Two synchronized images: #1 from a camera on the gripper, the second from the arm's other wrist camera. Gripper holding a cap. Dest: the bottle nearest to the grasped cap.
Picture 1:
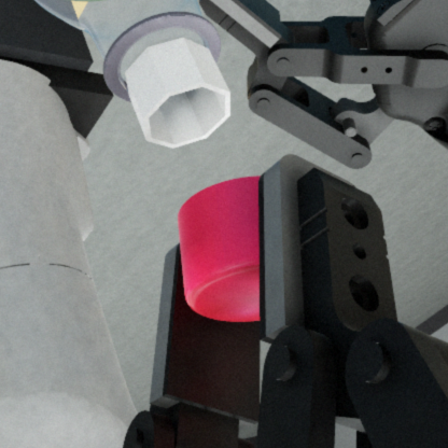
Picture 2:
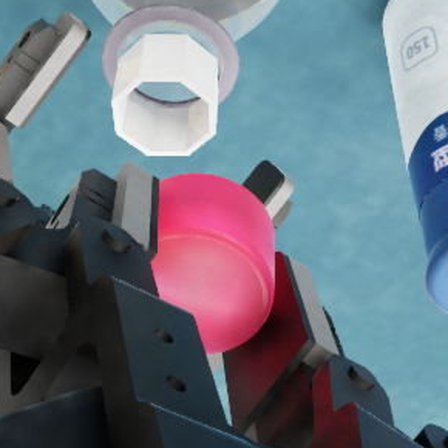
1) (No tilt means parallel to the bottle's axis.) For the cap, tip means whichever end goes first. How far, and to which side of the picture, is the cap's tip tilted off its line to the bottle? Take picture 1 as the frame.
14° to the right
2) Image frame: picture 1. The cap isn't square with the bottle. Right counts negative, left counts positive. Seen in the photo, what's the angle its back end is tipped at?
14°
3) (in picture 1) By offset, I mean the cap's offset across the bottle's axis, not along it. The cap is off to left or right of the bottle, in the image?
Right
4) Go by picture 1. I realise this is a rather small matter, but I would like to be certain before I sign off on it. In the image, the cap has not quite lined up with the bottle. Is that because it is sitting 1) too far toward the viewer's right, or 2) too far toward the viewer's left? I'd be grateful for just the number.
1
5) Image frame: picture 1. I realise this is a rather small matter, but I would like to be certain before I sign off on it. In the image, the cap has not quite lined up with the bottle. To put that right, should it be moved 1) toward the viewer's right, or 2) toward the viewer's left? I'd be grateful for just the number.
2
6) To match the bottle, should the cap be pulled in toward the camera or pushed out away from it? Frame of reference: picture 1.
Pushed out
